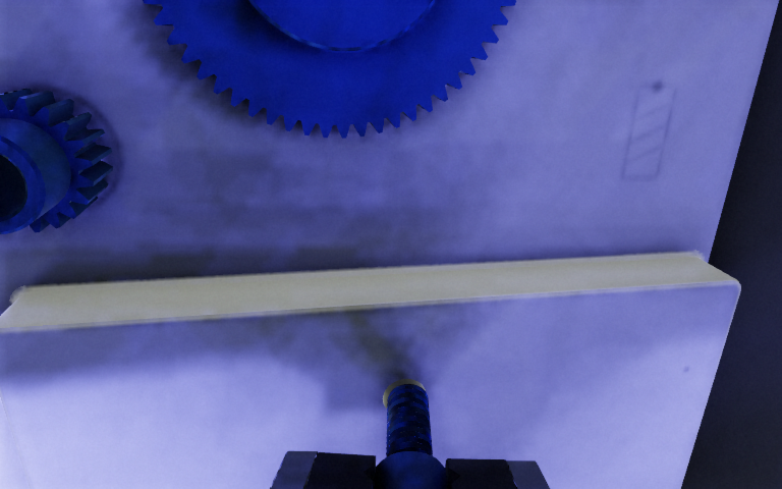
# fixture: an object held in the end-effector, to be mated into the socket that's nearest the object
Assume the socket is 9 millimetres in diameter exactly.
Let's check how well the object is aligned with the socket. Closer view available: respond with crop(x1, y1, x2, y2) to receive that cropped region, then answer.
crop(320, 299, 510, 489)
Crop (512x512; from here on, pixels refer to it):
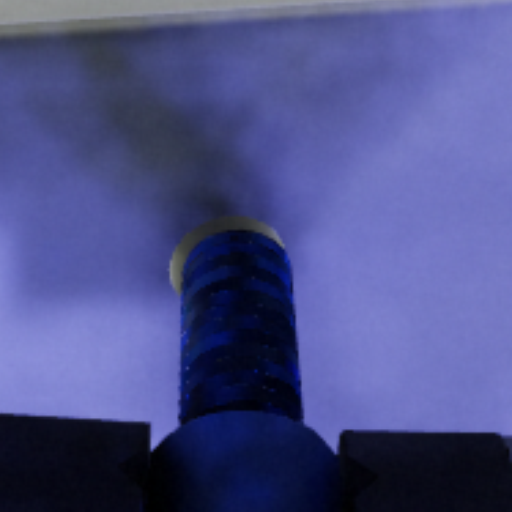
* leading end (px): [236, 268]
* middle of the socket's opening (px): [227, 265]
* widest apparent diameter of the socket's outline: 115 px
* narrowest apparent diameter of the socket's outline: 91 px
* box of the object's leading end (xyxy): [181, 223, 291, 311]
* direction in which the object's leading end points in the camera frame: [0.02, -0.40, 0.91]
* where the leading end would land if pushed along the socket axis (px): [227, 238]

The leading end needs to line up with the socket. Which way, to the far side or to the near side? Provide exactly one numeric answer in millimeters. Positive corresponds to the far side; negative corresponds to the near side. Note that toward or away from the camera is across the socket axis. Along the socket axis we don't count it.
2.5

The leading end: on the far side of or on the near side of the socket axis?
near side

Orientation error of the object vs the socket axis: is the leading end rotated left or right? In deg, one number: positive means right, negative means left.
10.7

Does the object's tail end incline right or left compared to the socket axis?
left
